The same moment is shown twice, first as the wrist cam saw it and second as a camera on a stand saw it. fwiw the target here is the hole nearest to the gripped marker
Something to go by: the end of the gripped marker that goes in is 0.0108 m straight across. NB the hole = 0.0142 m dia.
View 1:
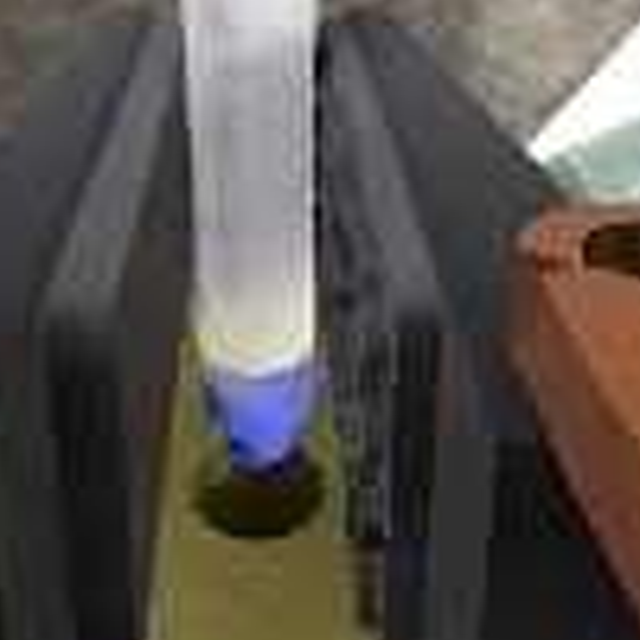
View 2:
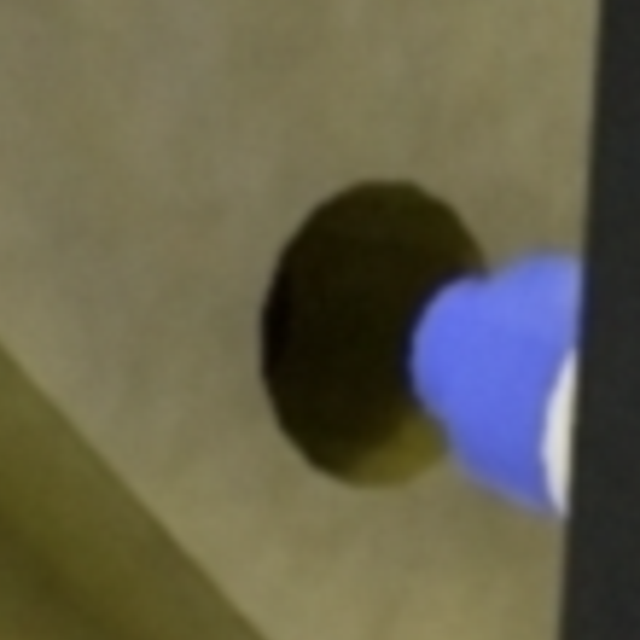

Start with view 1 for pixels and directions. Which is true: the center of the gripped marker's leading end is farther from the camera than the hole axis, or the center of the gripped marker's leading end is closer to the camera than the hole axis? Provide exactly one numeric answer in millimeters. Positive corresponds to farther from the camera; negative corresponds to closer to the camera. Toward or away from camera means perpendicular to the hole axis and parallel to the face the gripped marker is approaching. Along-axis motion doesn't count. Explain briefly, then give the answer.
View 1: leading end at (257, 442), hole at (257, 487)
View 2: leading end at (466, 350), hole at (381, 338)
Let g be the gap along the axis, d the offset away from view 1's camera, and s the offset to the right in view 1
s ≈ 0.0 mm
In view 1 it looks 4.6 mm out along the axis: 0.62 g + 0.79 d = 4.6
In view 2 it looks -0.1 mm across the axis (down is positive): 0.94 d + 0.33 s = -0.1
Solving: g = 7.6 mm, d = -0.1 mm
So: -0.1
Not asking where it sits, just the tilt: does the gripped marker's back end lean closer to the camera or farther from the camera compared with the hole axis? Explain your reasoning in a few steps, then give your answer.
Leading end at (257, 442)
30 mm back along its center line: (252, 187)
If it were straight, that would be at (257, 216)
The difference has a component of 31.2 px farther from the camera
At about 7.18 px/mm, that's 31.2 / 7.18 = 4.3 mm
Its back end leans asin(4.3 / 30) = 8° that way, so its leading end points closer to the camera
So: farther
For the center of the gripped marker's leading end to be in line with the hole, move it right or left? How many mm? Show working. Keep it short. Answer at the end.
Leading end at (257, 442), hole at (257, 487)
Gap along the axis ≈ 7.4 mm
Pushed straight in, it lands at (257, 487)
Its miss has a component of 0.4 px left
Scale that way ≈ 9.39 px/mm
Offset = 0.4 / 9.39 = 0.0 mm
So: 0.0 mm
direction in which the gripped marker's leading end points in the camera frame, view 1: [0.03, 0.85, 0.53]
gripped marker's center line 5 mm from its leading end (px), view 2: (528, 375)
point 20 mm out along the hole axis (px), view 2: (625, 376)
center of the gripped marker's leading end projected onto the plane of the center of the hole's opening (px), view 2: (382, 336)
